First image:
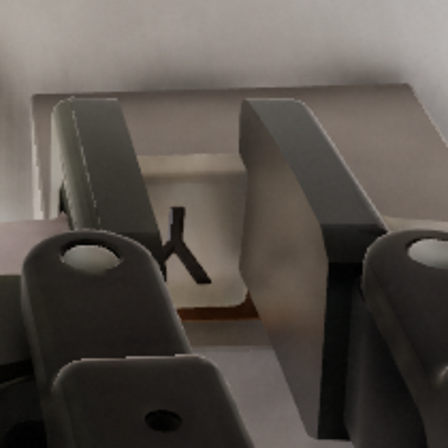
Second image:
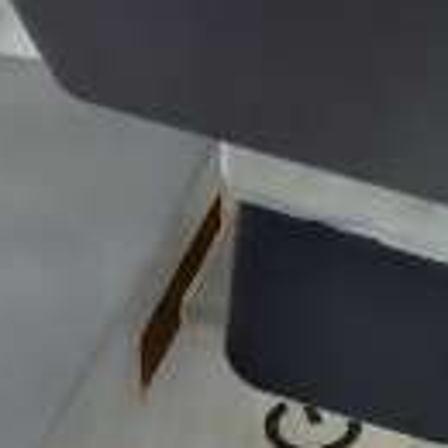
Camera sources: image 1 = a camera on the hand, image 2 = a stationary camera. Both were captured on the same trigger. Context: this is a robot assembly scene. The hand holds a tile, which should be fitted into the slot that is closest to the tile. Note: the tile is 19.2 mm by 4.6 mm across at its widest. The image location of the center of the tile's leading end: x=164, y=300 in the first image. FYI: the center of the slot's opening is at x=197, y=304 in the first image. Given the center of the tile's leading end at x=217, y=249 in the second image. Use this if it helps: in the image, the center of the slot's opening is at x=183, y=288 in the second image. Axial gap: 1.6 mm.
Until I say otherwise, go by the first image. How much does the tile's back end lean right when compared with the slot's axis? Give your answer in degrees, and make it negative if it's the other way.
2.8

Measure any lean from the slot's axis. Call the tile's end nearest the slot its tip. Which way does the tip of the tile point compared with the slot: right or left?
Left

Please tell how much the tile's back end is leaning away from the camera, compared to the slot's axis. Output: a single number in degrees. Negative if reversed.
-1.5

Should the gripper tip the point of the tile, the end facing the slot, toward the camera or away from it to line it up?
Toward the camera

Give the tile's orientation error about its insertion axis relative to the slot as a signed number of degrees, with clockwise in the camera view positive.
-4.9°

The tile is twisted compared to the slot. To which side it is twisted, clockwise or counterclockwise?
Counterclockwise

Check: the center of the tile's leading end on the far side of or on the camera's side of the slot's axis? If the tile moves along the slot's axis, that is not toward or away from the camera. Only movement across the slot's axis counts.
camera's side

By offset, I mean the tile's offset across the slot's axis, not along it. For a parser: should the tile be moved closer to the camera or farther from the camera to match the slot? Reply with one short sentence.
It should be moved farther from the camera.

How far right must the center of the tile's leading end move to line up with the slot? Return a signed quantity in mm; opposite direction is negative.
4.0

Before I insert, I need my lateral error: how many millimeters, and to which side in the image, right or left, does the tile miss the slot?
4.0 mm, left

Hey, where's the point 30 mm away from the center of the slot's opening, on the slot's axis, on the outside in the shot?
x=202, y=85

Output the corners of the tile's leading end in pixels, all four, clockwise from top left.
x=82, y=291, x=237, y=285, x=247, y=309, x=88, y=315

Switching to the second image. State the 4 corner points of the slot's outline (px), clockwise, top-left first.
x=220, y=189, x=222, y=242, x=143, y=395, x=138, y=341

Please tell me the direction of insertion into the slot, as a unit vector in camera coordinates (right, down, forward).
[-0.97, -0.17, 0.14]

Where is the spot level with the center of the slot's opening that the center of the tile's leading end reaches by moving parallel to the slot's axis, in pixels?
x=199, y=246

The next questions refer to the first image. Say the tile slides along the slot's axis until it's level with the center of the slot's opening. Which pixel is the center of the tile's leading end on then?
x=163, y=311

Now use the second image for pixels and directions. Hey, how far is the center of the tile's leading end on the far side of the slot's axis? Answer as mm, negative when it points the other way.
2.4
